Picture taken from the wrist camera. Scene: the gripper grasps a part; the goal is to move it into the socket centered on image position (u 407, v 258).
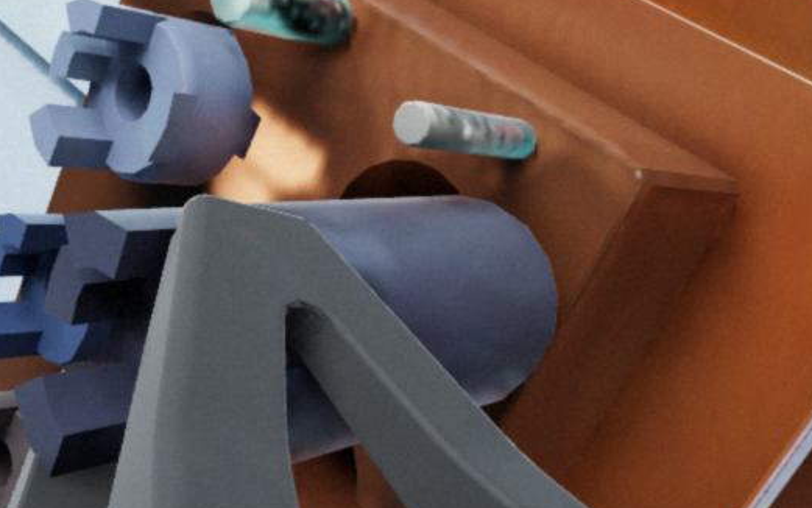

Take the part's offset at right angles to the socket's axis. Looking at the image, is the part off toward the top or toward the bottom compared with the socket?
It's off toward the bottom of the image.
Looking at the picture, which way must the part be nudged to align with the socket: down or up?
Up
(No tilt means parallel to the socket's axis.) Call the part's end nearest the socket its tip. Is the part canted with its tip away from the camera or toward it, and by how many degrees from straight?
Tip toward the camera, 2.2°
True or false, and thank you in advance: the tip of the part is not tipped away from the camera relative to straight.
True
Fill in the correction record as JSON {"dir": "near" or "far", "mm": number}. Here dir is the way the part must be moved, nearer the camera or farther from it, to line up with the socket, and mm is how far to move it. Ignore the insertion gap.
{"dir": "far", "mm": 15}
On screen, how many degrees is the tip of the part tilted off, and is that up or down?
3.1°, up
